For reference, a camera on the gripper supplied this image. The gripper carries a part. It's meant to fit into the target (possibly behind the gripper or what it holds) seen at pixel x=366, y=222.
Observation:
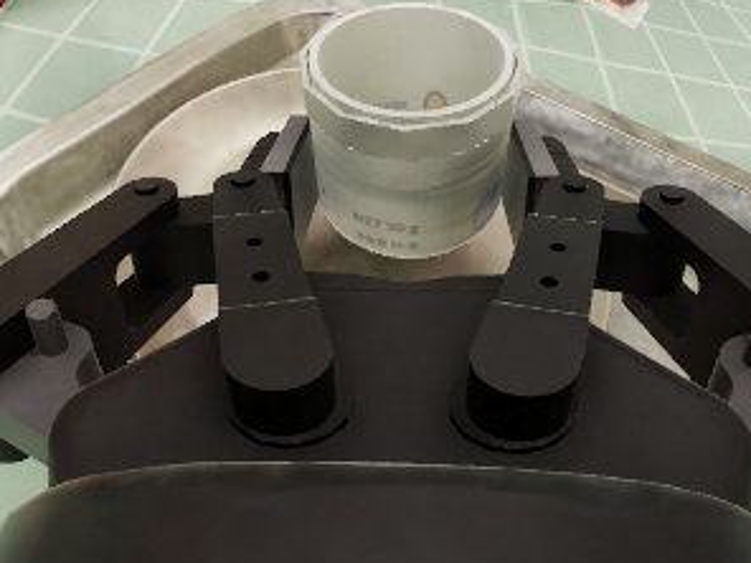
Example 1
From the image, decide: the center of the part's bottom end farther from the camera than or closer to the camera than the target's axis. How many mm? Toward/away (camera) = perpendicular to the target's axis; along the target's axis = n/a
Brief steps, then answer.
Bottom at (409, 195), target at (366, 222)
Gap along the axis ≈ 5.5 mm
Pushed straight in, it lands at (406, 208)
Its miss has a component of 23.3 px farther from the camera
Scale that way ≈ 2.78 px/mm
Offset = 23.3 / 2.78 = 8.4 mm
Answer: Farther, 8.4 mm

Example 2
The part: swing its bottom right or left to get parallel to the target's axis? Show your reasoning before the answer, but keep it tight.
Bottom at (409, 195)
30 mm back along its center line: (410, 108)
If it were straight, that would be at (432, 112)
The difference has a component of 21.8 px left
At about 4.22 px/mm, that's 21.8 / 4.22 = 5.2 mm
Its top leans asin(5.2 / 30) = 10° that way, so its bottom points right
Answer: Left

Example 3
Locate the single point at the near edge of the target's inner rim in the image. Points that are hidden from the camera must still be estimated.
(300, 461)

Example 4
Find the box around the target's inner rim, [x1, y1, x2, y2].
[108, 68, 606, 471]

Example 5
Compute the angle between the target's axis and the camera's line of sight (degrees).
40 degrees

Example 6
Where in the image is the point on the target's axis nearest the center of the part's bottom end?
(368, 209)
